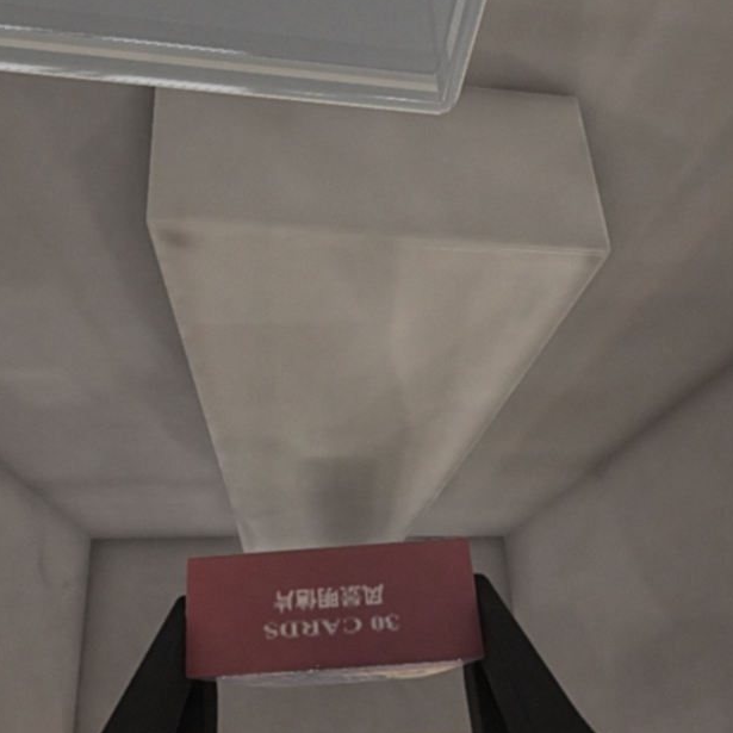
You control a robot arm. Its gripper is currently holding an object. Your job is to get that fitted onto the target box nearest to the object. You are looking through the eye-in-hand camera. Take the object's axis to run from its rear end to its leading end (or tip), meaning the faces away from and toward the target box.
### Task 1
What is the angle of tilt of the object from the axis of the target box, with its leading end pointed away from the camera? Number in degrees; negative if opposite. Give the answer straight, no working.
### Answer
0
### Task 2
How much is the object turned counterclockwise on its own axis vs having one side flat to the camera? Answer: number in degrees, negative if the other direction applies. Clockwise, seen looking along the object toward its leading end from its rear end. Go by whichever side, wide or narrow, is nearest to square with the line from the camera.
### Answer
+2
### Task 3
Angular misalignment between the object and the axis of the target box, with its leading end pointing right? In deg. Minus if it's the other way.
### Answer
-1
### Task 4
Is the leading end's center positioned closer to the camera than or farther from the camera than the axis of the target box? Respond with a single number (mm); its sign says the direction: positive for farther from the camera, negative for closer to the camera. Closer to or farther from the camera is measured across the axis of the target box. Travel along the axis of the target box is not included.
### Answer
+9.7
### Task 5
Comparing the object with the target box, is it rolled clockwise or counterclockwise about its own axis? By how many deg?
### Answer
counterclockwise, 8°
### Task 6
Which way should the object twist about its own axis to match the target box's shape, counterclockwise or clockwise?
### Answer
clockwise
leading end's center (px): (335, 592)
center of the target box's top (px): (334, 500)
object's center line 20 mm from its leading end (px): (340, 666)
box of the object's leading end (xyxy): [184, 533, 469, 622]
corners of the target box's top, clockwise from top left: (139, 215), (621, 248), (383, 572), (249, 574)
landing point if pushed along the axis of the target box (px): (332, 514)
